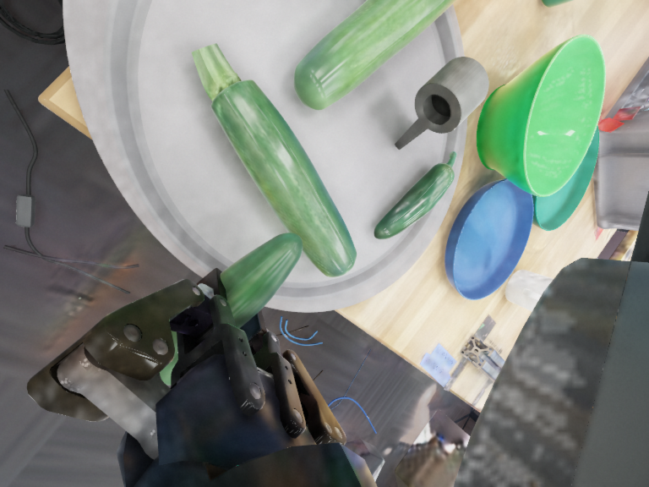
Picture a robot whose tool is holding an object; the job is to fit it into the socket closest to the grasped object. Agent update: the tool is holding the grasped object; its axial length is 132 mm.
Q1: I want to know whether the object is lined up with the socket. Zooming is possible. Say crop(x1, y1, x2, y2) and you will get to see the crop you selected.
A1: crop(130, 0, 530, 400)
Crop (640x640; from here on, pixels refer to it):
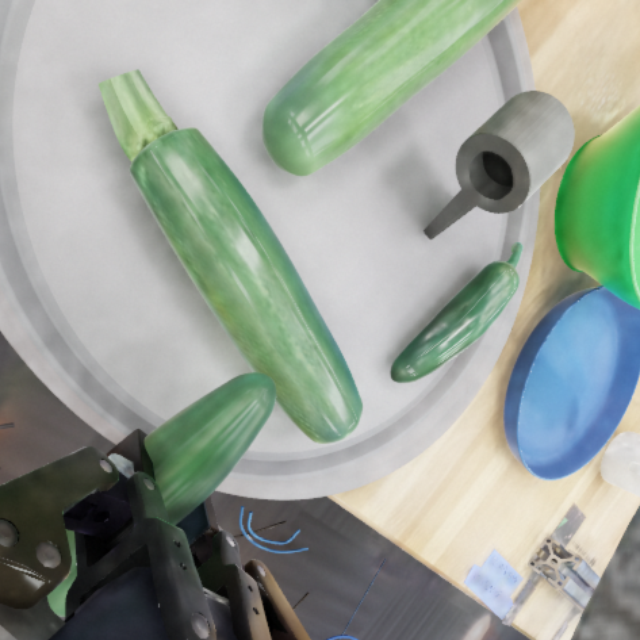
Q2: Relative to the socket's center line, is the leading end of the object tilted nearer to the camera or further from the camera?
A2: nearer
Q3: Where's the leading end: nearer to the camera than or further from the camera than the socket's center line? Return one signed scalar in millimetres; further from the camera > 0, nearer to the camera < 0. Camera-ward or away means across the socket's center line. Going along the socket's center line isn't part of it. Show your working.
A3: Leading end at (271, 378), socket at (490, 176)
Gap along the axis ≈ 139.4 mm
Pushed straight in, it lands at (473, 182)
Its miss has a component of 16.5 px further from the camera
Scale that way ≈ 1.67 px/mm
Offset = 16.5 / 1.67 = 9.9 mm
=> 9.9
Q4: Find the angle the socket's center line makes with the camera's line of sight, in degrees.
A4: 47°
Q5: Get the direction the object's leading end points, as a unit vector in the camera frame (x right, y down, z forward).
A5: [0.72, -0.69, 0.06]
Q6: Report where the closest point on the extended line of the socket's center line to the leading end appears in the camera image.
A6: (278, 381)
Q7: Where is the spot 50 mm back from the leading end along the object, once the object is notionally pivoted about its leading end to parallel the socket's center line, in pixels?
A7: (187, 459)
